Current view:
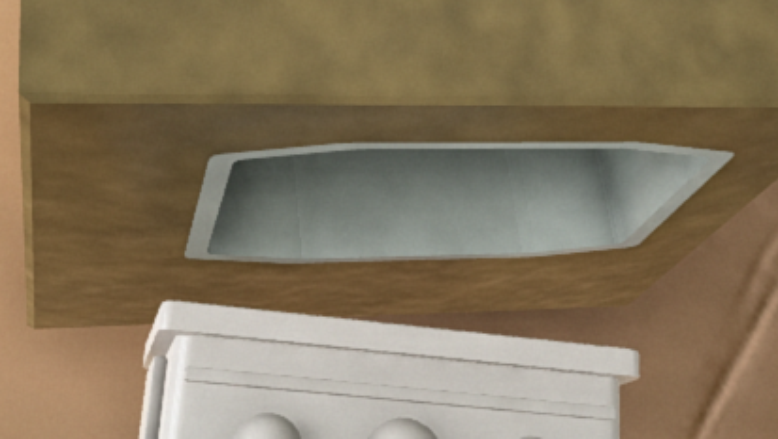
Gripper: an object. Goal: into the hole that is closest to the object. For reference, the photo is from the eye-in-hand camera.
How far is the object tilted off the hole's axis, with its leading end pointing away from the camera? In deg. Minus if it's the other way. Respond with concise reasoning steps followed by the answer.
If it were straight, the object would be seen about 74° from end-on
It's seen about 79° from end-on
Its tail end leans 79 - 74 = 5° away from the camera, so its leading end points toward the camera
=> -5
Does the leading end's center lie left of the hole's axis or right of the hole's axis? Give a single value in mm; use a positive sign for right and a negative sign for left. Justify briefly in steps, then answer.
Leading end at (383, 345), hole at (452, 207)
Gap along the axis ≈ 11.0 mm
Pushed straight in, it lands at (371, 237)
Its miss has a component of 84.0 px left
Scale that way ≈ 10.4 px/mm
Offset = 84.0 / 10.4 = 8.1 mm
=> -8.1
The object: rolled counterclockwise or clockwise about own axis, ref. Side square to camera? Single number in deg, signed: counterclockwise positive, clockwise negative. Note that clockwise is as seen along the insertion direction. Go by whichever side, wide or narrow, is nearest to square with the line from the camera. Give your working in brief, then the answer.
Across its leading end, its midline runs from (153, 322) to (597, 367)
Square to the camera, that would run from (155, 332) to (611, 358)
So it's rolled about 13° clockwise
=> -13
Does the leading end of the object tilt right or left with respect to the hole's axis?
right
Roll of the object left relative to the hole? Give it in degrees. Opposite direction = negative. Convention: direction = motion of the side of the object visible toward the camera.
0
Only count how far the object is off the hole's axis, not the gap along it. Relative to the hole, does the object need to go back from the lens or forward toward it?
Forward toward the lens, 5.1 mm.
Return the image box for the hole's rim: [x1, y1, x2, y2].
[203, 147, 722, 261]
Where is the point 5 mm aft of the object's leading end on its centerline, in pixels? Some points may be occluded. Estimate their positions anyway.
(380, 399)
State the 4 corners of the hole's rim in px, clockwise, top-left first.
(236, 149), (722, 147), (614, 250), (203, 261)
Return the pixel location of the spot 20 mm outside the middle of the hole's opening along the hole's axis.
(483, 418)
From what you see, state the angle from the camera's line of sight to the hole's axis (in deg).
68
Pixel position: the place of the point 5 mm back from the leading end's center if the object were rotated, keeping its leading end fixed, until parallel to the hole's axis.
(389, 398)
